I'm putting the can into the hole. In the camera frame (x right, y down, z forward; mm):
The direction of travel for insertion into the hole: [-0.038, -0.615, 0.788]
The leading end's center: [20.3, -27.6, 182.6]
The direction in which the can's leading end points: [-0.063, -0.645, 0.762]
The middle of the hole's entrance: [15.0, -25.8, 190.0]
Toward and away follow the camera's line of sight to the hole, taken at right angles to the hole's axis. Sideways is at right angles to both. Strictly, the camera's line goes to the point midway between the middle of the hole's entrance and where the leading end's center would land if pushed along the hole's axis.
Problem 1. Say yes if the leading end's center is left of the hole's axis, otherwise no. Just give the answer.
no
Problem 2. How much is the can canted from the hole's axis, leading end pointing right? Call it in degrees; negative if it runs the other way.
-0.8
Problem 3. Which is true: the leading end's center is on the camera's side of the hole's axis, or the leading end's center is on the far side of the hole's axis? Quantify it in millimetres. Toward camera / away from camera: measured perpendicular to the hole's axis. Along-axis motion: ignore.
4.5 mm to the camera's side
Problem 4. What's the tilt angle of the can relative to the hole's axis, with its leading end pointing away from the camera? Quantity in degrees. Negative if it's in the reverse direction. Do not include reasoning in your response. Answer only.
-2.6
